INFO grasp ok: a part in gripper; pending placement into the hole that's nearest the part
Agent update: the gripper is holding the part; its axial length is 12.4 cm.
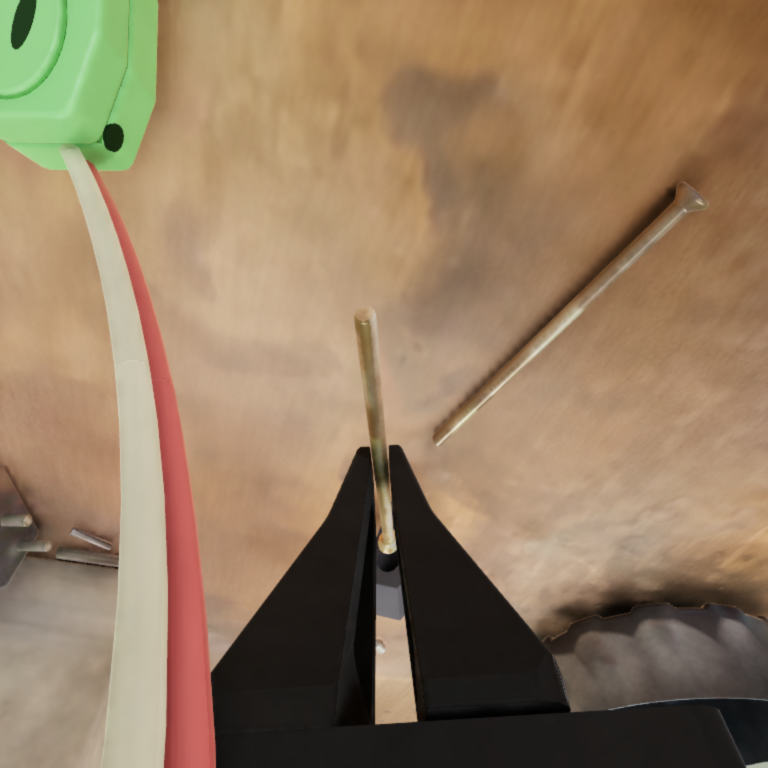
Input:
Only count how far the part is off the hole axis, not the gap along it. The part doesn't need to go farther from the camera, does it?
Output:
Yes, it does.

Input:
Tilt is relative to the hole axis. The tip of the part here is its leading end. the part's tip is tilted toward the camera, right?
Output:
no

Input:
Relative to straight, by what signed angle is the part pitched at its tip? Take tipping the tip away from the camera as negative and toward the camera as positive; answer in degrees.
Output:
-13°

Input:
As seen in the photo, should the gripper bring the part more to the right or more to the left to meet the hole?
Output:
It should bring it more to the left.

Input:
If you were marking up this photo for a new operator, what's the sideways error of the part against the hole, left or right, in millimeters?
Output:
Right, 0.9 mm

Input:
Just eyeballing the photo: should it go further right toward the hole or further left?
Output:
It should go further left.
